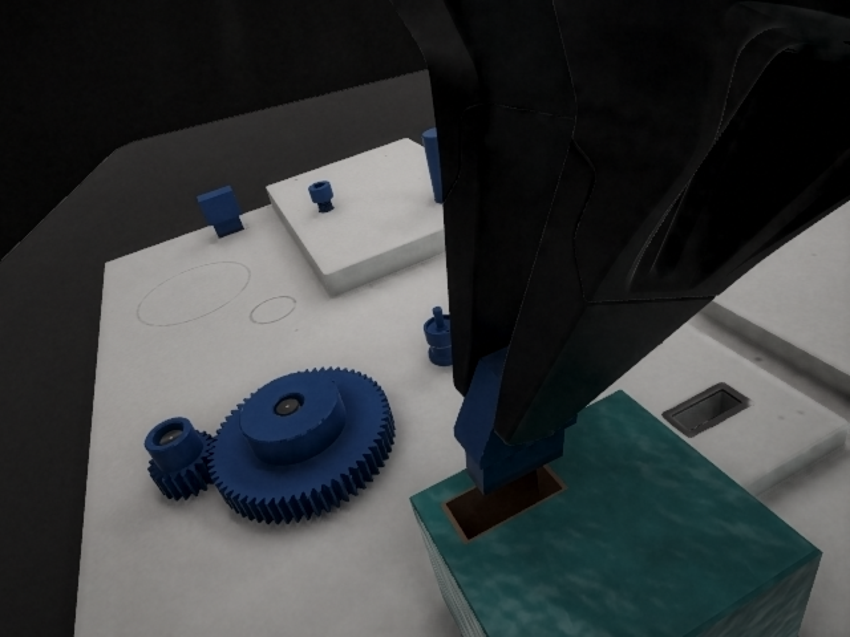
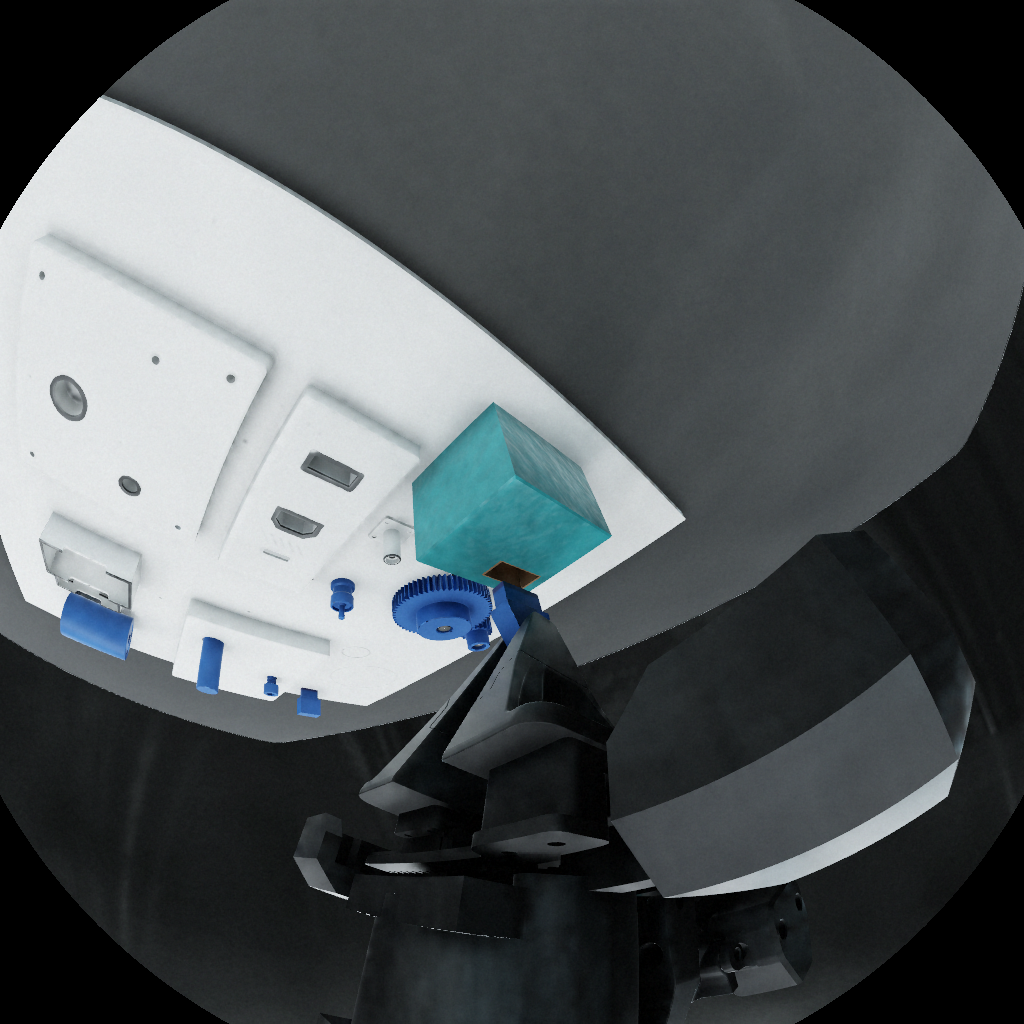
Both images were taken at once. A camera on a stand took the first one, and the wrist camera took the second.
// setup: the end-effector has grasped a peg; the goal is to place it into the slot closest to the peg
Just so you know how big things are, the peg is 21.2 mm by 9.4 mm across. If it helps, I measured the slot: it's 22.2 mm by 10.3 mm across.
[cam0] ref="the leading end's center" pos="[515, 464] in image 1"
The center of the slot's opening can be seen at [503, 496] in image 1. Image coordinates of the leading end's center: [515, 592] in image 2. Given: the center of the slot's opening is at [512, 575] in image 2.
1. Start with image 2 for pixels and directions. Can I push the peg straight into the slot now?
Not yet. Tilt the peg's tail end 7 degrees to the far side, pivoting on its leading end. Twist it 3 degrees clockwise, as seen from its tail end. Shift the peg 3.5 mm to the far side. Then push it straight in.

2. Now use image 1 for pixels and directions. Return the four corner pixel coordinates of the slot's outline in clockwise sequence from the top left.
[445, 503], [534, 456], [562, 488], [468, 540]

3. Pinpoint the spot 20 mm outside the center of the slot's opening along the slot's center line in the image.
[490, 428]

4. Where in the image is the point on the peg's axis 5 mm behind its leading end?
[515, 446]

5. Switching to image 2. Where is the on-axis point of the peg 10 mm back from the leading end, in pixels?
[520, 613]

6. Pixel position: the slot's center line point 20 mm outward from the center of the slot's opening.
[522, 619]

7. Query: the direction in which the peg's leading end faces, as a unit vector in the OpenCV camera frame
[-0.18, -0.66, 0.73]

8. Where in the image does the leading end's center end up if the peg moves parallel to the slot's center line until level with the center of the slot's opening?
[510, 571]

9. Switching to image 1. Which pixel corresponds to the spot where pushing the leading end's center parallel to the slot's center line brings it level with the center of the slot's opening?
[520, 495]
